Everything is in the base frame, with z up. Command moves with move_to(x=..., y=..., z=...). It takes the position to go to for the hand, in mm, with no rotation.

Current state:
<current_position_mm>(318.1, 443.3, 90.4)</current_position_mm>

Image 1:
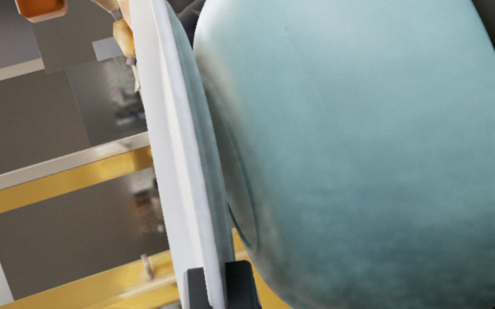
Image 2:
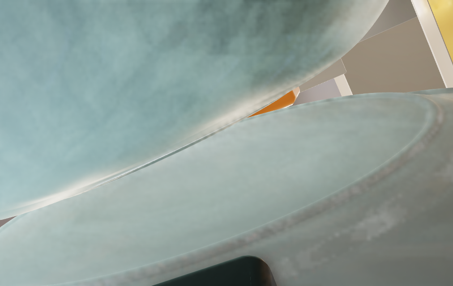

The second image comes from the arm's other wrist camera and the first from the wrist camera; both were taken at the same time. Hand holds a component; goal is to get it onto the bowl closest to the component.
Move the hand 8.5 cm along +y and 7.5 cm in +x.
move_to(x=393.1, y=528.3, z=90.4)
